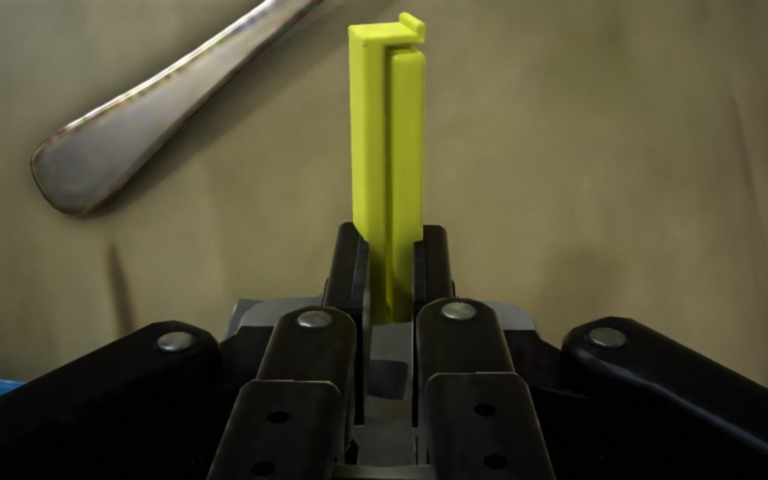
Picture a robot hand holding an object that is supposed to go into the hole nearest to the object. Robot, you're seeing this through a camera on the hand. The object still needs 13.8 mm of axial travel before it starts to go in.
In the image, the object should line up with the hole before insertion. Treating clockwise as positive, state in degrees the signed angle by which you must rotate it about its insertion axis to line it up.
+17°

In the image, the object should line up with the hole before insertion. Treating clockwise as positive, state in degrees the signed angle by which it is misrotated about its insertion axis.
-17°

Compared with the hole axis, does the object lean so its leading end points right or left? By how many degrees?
Right, 7°

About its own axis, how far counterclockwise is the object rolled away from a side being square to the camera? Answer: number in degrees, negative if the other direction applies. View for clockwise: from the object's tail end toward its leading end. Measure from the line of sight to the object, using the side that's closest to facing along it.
16

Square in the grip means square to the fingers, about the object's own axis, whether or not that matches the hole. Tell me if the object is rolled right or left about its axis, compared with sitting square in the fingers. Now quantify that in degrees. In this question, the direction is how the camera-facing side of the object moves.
Right, 17°
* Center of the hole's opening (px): (379, 377)
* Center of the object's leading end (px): (386, 315)
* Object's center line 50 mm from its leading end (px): (385, 55)
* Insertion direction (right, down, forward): [-0.12, 0.90, 0.42]
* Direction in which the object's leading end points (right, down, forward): [0.01, 0.91, 0.42]
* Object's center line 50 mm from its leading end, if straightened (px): (423, 57)
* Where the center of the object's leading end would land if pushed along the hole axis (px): (378, 375)
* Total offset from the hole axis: 1 mm
